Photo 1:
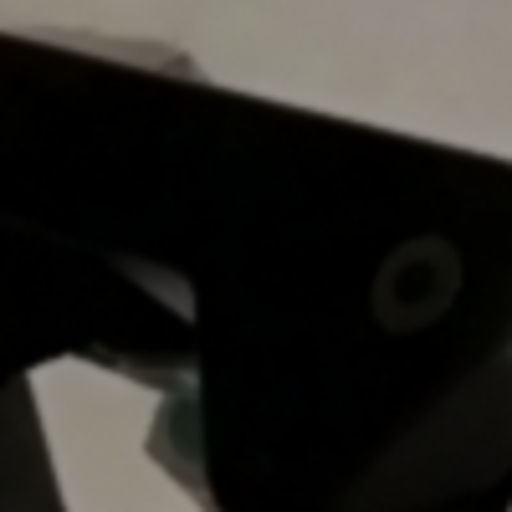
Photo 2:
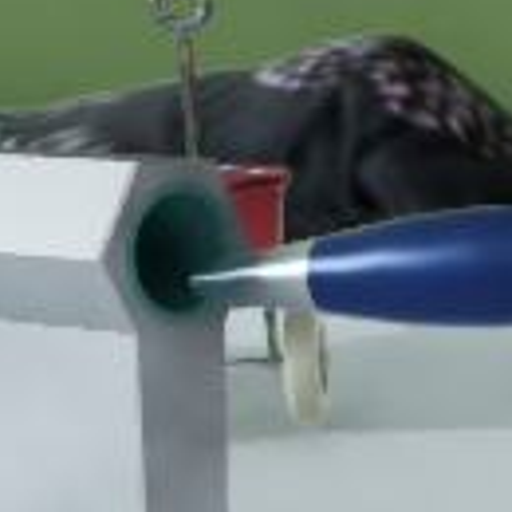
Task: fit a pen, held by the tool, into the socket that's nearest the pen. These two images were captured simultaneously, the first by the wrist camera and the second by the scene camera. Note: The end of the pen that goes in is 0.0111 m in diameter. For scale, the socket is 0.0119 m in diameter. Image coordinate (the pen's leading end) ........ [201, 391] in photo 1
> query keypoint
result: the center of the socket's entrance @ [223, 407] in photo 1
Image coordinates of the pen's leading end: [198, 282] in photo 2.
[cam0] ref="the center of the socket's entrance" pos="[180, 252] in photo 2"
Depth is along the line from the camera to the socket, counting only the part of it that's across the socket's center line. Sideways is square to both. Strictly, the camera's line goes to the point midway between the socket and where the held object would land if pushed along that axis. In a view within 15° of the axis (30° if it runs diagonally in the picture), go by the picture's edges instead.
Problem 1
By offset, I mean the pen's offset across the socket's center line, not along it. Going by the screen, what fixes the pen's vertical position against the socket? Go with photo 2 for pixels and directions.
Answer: Bring it higher
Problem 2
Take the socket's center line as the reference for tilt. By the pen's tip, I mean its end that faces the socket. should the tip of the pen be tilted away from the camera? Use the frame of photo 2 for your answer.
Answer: yes
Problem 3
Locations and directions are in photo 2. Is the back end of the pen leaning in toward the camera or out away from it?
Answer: away
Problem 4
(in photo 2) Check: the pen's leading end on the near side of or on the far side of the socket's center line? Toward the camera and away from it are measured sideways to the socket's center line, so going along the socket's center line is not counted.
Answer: Far side
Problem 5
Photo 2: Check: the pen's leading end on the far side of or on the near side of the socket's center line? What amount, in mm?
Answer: 2.3 mm to the far side
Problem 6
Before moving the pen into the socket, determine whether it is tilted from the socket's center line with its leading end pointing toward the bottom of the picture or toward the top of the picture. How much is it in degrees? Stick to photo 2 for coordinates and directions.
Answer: 7 degrees down
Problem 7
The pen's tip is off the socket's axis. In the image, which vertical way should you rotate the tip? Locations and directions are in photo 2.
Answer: Up
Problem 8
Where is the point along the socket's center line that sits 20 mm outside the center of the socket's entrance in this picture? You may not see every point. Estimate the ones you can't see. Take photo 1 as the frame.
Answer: [127, 303]
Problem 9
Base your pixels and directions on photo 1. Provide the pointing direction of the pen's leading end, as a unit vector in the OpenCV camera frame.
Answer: [0.64, 0.52, 0.57]
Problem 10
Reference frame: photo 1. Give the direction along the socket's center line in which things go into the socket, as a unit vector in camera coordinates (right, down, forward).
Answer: [0.54, 0.66, 0.53]
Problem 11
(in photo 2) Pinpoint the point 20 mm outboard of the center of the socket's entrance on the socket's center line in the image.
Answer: [339, 265]
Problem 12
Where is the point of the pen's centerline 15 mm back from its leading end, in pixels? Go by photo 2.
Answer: [328, 275]
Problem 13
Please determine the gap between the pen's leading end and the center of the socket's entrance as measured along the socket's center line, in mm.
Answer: 0.5
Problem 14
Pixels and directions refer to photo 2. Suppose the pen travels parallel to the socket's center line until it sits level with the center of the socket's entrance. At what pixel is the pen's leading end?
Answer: [195, 282]
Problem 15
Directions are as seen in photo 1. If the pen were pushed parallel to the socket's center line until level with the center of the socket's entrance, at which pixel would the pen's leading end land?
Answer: [204, 393]
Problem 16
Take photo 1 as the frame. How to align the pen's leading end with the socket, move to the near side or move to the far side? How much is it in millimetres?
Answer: 3.5 mm to the near side
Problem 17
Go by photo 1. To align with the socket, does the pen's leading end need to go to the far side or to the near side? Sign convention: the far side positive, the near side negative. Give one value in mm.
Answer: -3.5
